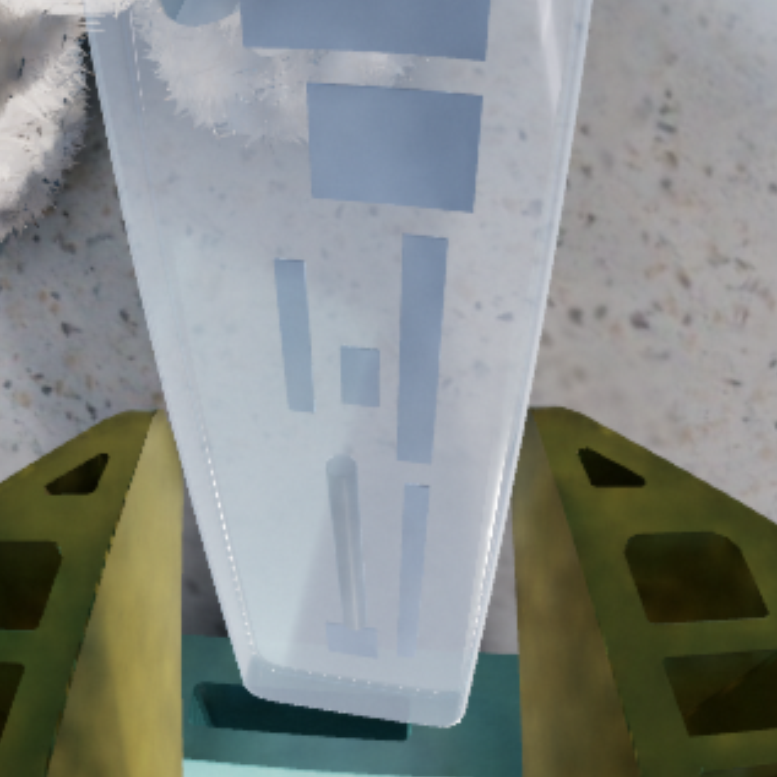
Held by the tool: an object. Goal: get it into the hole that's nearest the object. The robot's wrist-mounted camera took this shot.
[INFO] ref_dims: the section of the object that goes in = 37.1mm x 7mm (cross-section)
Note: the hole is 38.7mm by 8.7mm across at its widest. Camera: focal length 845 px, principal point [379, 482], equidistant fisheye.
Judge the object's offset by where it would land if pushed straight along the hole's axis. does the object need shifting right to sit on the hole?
no
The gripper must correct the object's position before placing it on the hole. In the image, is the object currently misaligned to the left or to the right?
To the right
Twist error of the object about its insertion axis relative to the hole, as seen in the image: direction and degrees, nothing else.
clockwise 6°
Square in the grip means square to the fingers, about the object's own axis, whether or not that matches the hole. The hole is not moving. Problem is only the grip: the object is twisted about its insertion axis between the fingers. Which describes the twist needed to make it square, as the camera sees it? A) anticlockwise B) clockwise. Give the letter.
A
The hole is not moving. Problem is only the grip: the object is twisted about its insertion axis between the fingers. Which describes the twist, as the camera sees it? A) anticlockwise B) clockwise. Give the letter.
B
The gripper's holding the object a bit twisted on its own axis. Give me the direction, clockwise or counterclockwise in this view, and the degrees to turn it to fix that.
Counterclockwise, 11°
